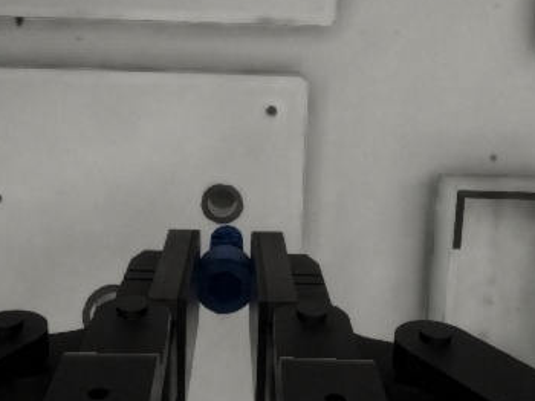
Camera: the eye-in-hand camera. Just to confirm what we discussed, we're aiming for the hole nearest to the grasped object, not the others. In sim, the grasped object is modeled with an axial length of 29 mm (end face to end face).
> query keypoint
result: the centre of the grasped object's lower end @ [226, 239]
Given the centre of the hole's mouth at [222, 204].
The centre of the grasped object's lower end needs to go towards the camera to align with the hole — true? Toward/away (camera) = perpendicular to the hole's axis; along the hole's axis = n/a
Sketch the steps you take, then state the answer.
Leading end at [226, 239], hole at [222, 204]
Gap along the axis ≈ 38.6 mm
Pushed straight in, it lands at [228, 198]
Its miss has a component of 6.5 px towards the camera
Scale that way ≈ 3.19 px/mm
Offset = 6.5 / 3.19 = 2.0 mm
So: No
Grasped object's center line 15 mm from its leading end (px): [225, 262]
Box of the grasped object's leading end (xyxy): [210, 224, 242, 255]
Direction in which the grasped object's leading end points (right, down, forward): [0.00, -0.19, 0.98]
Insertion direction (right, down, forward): [0.00, -0.17, 0.99]
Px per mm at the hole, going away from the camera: 3.2
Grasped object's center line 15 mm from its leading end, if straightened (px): [225, 261]
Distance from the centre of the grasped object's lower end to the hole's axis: 2.8 mm
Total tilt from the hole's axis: 1°
